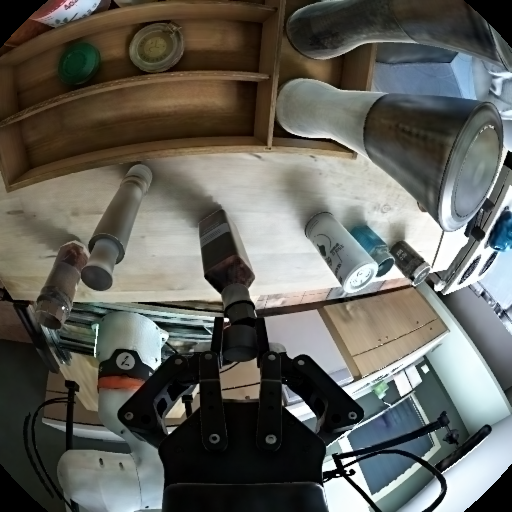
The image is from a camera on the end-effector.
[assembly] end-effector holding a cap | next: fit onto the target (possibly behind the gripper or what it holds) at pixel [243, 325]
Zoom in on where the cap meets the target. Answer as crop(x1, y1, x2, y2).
crop(190, 290, 290, 390)
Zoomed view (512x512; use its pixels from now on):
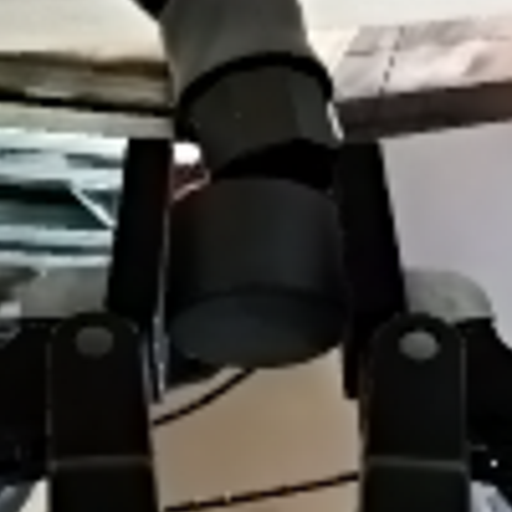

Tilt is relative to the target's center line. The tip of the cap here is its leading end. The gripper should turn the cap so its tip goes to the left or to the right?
So the tip goes to the left.

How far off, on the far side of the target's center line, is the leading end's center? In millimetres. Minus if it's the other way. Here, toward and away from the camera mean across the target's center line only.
0.8

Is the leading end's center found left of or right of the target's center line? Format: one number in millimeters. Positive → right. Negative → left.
-4.9

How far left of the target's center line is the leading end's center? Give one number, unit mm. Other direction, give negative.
4.9

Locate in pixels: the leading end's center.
(254, 225)

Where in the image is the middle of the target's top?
(275, 180)

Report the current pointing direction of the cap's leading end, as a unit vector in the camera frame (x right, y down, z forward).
[-0.05, -0.63, 0.78]

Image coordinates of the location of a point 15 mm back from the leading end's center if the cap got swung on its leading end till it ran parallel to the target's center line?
(278, 311)

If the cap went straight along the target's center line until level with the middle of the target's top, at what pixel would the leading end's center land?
(245, 190)
